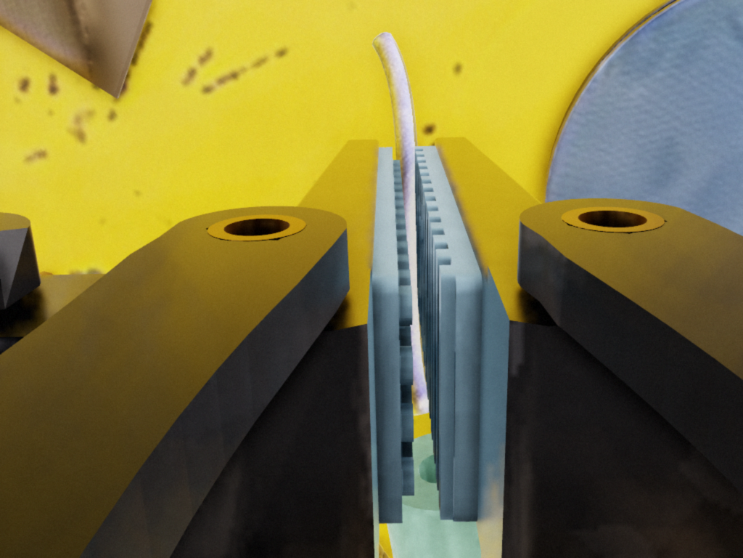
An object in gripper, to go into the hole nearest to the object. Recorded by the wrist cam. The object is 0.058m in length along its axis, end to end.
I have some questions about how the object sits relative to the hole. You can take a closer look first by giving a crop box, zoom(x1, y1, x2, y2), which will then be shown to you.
zoom(270, 208, 620, 558)
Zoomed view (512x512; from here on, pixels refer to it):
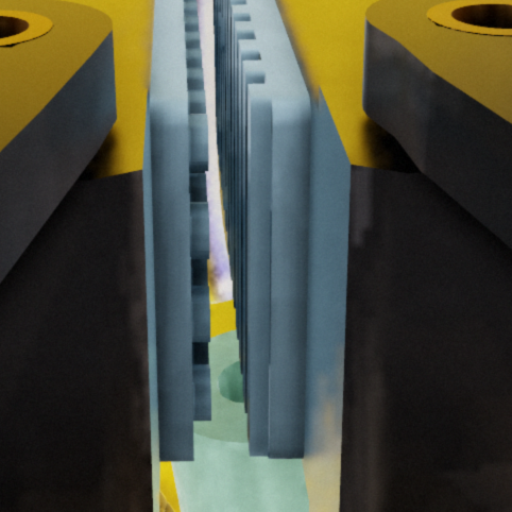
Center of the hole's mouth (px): (261, 378)
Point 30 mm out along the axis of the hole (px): (218, 104)
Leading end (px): (223, 303)
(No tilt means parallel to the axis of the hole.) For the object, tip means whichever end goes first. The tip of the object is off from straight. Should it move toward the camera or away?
away
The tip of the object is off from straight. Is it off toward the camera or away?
toward
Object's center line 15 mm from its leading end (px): (212, 152)
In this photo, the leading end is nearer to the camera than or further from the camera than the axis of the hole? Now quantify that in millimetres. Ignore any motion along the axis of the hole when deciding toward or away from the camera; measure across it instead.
0.0 mm
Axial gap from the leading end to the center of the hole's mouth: 9.3 mm
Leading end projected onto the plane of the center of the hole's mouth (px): (236, 382)
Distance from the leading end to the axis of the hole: 2.5 mm
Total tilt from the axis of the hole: 26.3°
